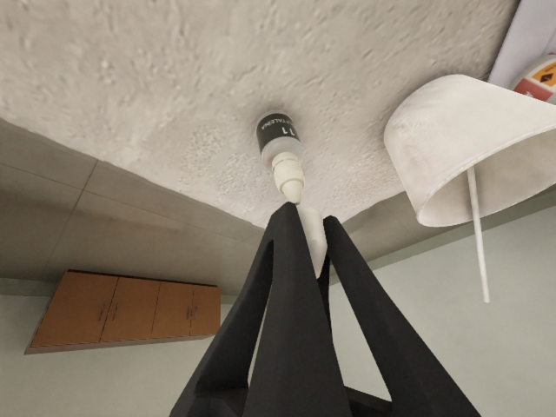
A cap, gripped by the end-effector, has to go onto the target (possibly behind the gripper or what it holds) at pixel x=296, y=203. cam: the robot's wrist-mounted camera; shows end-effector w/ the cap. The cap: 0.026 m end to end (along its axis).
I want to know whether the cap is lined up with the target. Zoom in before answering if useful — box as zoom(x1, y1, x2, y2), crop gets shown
zoom(260, 170, 360, 270)
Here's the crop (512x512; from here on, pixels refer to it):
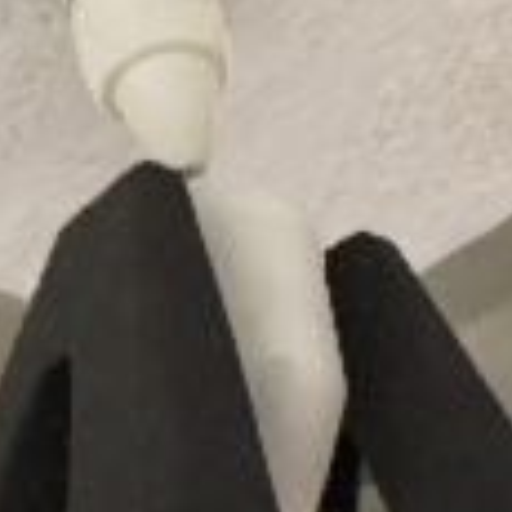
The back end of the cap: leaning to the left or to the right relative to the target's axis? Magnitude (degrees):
6.3 degrees left
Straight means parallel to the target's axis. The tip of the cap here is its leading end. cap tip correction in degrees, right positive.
-6.3
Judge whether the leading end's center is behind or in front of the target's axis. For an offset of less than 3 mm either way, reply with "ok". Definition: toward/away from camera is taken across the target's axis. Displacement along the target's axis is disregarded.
Behind
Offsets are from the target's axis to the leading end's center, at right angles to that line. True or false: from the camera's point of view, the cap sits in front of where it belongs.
False
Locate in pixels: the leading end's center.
(204, 246)
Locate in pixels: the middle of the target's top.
(189, 172)
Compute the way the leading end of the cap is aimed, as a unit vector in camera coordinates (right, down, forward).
[-0.05, -0.82, 0.56]
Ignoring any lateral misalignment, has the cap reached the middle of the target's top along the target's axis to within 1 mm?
No
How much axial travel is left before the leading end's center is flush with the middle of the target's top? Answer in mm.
4.0 mm
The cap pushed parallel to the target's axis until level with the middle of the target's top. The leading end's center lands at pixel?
(194, 208)
